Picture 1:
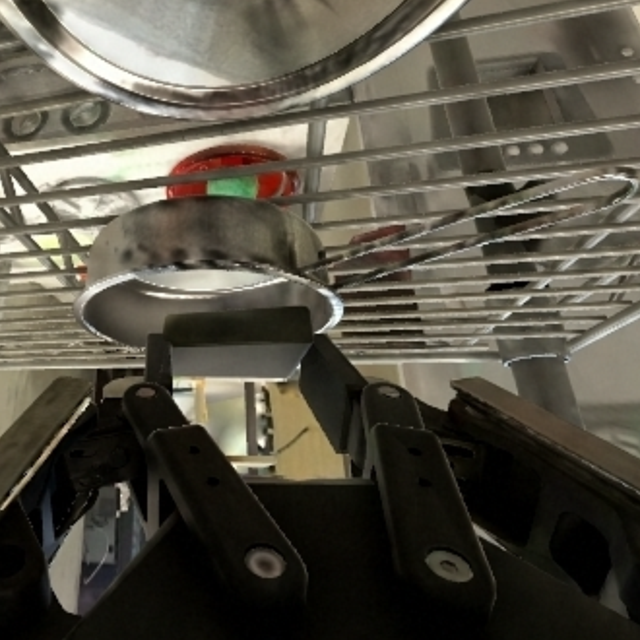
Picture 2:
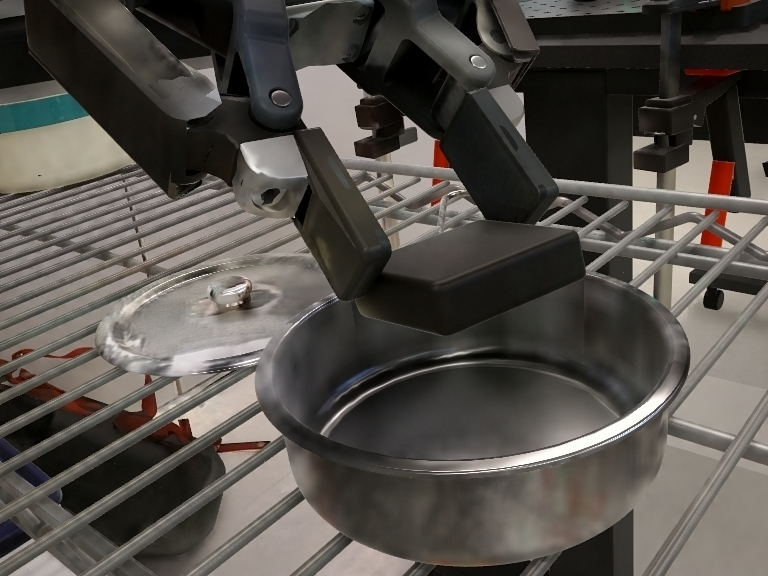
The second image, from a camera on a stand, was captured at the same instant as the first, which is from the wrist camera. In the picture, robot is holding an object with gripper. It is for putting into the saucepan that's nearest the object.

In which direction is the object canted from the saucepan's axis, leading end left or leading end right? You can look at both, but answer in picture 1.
Left

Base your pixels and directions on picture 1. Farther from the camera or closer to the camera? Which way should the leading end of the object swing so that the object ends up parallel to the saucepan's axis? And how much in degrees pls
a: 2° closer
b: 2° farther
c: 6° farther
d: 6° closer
d

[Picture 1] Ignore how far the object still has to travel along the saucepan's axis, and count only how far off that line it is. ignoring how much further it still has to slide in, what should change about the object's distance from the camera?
make it farther

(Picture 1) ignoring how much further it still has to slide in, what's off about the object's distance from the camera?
it's too close
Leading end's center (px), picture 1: (234, 326)
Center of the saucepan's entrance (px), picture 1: (203, 322)
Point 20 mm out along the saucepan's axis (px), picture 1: (203, 373)
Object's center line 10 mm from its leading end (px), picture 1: (237, 352)
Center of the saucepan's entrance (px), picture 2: (463, 339)
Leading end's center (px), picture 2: (473, 299)
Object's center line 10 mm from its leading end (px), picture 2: (468, 261)
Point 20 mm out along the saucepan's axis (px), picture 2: (456, 261)
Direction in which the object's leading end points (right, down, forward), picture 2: [0.15, 0.94, 0.30]
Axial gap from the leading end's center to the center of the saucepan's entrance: 4.1 mm
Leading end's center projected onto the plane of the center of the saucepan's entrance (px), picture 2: (474, 314)
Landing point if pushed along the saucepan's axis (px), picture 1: (234, 315)
